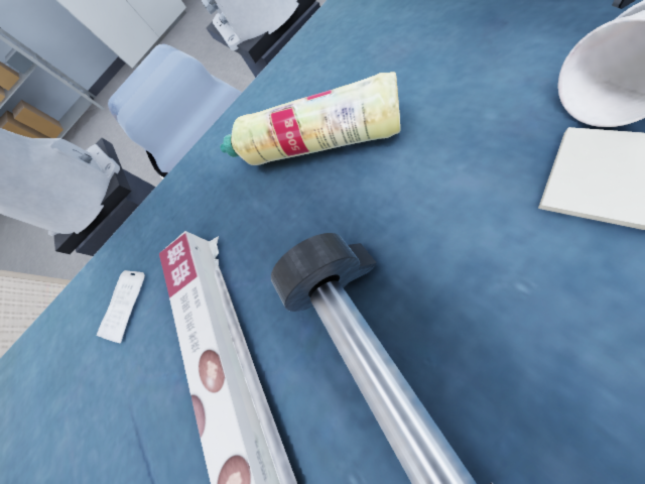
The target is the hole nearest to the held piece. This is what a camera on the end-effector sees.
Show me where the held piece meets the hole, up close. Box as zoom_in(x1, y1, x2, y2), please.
zoom_in(280, 240, 440, 400)
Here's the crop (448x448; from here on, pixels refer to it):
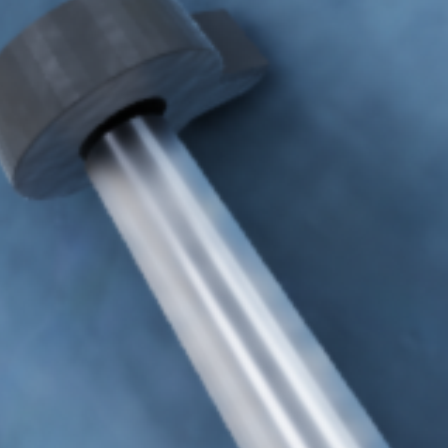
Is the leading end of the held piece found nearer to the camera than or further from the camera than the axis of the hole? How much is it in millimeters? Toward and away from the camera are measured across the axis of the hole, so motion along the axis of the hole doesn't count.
Hard to tell from this view: somewhere between 1 mm further and 12 mm further. I'd look again from closer, or from another side.
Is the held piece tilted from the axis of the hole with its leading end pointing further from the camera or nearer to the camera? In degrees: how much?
Further, 8 degrees
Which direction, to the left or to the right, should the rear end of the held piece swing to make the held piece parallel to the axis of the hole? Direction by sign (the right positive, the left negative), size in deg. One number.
0
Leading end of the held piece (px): [127, 145]
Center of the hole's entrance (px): [123, 129]
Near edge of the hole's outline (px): [114, 113]
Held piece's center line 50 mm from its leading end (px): [221, 299]
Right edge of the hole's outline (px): [166, 101]
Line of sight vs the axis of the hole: 70 degrees
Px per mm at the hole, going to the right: 3.4
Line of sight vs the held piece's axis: 63 degrees
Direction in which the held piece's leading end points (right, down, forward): [-0.47, -0.65, 0.60]
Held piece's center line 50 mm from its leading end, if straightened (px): [225, 302]
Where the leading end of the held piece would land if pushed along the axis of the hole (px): [120, 135]
